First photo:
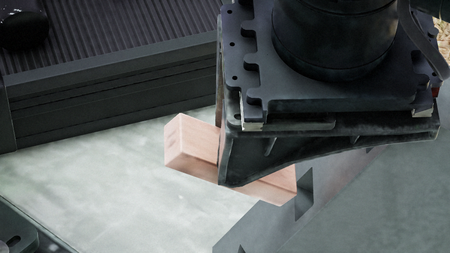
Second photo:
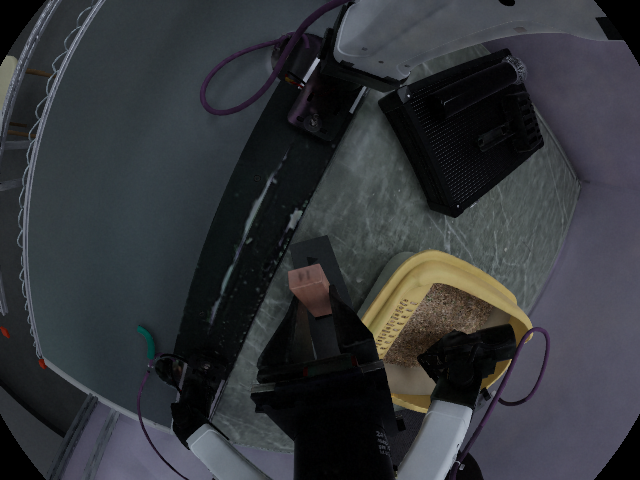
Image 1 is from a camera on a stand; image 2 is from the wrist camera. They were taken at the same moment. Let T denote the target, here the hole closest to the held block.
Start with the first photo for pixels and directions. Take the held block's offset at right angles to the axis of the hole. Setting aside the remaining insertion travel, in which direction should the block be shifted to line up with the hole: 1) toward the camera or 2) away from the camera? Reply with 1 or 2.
2
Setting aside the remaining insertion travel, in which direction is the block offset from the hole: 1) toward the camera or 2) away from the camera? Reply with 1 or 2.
1
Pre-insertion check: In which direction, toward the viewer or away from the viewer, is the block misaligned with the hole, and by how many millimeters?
Toward the viewer, 2.4 mm
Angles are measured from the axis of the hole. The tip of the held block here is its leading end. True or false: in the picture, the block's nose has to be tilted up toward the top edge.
False
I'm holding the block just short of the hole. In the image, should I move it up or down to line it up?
down
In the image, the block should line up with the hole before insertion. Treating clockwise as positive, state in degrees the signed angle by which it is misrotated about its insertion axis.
+6°
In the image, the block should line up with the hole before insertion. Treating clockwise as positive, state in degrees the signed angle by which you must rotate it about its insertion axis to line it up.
-6°
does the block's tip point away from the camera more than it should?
yes
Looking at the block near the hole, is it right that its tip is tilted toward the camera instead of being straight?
No
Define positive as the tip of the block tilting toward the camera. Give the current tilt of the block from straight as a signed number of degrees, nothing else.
-8
